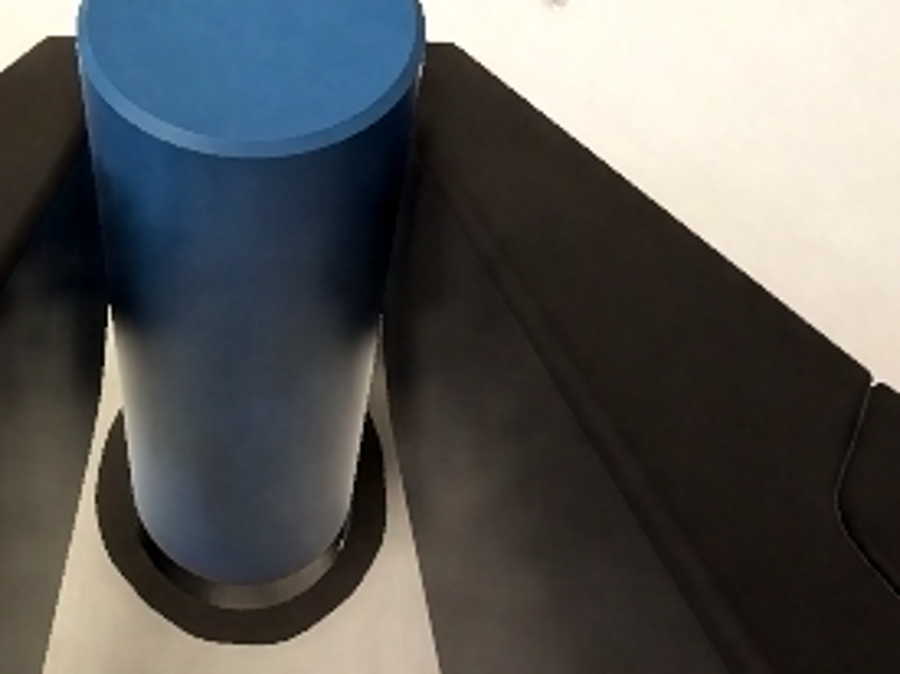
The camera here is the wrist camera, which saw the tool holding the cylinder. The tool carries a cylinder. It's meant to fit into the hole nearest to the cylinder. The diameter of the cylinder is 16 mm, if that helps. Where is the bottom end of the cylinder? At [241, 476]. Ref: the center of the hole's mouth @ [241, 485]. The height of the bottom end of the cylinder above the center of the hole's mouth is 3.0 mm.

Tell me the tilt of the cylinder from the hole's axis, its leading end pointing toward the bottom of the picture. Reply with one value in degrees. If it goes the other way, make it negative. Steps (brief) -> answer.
Leading end at [241, 476]
30 mm back along its center line: [246, 246]
If it were straight, that would be at [250, 370]
The difference has a component of 129.1 px toward the top of the picture
At about 17.84 px/mm, that's 129.1 / 17.84 = 7.2 mm
Its tail end leans asin(7.2 / 30) = 14° that way, so its leading end points toward the bottom of the picture
So: 14
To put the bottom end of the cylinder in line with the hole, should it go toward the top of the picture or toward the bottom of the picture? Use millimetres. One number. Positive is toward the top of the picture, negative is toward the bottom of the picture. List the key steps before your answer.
Leading end at [241, 476], hole at [241, 485]
Gap along the axis ≈ 3.0 mm
Pushed straight in, it lands at [241, 483]
Its miss has a component of 1.9 px toward the top of the picture
Scale that way ≈ 13.86 px/mm
Offset = 1.9 / 13.86 = 0.1 mm
So: -0.1
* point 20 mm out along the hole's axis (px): [246, 427]
